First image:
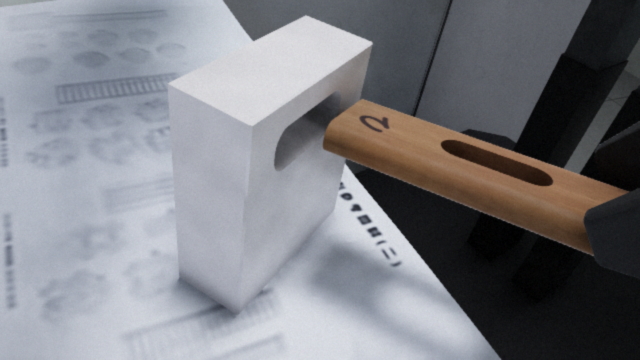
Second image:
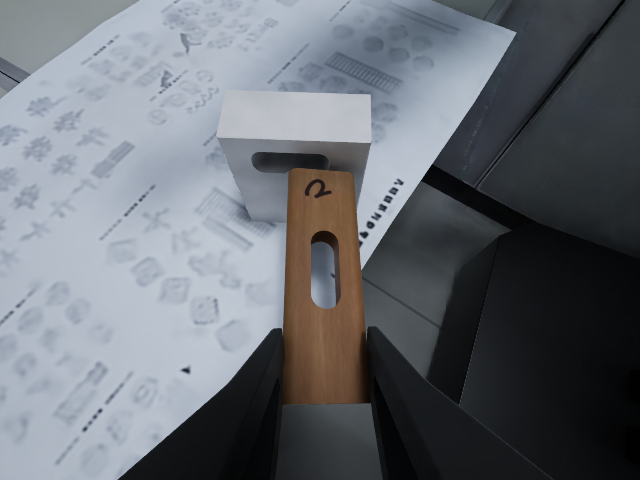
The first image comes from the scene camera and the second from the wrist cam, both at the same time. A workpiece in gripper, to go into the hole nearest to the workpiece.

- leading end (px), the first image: (344,123)
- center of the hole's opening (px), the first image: (309,129)
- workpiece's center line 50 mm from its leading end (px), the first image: (509,184)
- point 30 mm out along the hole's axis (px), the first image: (404,175)
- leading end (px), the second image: (321,176)
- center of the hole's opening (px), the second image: (290,163)
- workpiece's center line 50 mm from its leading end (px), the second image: (323,286)
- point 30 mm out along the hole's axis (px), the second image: (284,225)
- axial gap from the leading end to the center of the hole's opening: 4 mm
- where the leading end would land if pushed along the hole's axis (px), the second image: (321,168)
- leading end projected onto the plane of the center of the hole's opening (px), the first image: (332,117)
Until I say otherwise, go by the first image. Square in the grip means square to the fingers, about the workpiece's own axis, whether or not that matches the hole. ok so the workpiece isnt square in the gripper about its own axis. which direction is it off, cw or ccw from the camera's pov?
cw
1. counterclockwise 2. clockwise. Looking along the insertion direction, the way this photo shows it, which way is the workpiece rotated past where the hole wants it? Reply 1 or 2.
2
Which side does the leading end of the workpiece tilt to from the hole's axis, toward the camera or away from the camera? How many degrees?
toward, 1°
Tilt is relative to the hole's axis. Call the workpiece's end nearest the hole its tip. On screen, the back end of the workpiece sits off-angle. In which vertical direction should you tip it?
Down
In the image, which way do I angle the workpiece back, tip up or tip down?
Tip up
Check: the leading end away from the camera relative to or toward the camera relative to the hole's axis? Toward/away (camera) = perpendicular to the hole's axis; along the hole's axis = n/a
away
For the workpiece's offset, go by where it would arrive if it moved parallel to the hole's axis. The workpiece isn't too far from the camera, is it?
Yes, it is.
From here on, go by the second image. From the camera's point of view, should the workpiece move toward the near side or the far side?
Toward the near side.
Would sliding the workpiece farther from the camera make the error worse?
Yes
